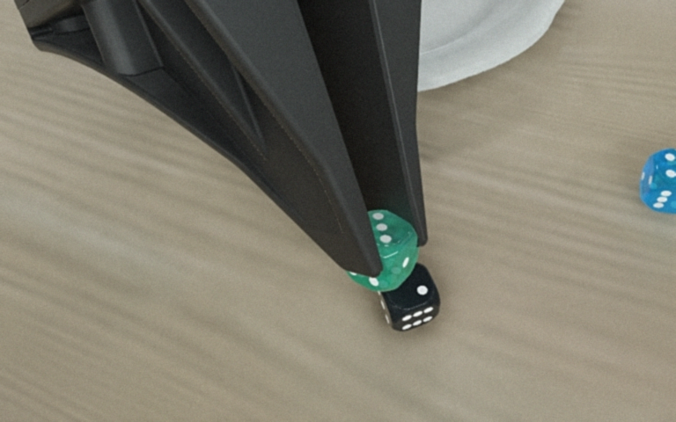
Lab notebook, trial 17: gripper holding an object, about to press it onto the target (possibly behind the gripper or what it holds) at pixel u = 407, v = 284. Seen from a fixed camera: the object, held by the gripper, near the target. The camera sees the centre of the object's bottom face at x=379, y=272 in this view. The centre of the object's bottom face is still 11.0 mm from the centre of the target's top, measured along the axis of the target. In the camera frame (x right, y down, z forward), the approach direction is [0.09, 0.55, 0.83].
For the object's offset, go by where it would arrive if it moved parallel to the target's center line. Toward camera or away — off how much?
2.0 mm toward the camera.
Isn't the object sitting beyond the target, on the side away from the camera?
No
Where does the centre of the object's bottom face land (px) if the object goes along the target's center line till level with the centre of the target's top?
x=380, y=291
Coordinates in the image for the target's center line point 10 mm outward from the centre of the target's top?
x=407, y=266
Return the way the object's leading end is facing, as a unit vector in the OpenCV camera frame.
[0.00, 0.80, 0.60]
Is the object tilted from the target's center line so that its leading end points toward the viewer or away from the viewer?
Toward
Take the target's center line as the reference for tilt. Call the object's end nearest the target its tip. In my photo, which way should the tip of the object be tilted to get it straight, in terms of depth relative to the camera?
Away from the camera
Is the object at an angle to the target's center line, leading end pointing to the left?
Yes
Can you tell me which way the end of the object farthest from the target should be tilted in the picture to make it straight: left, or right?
Left
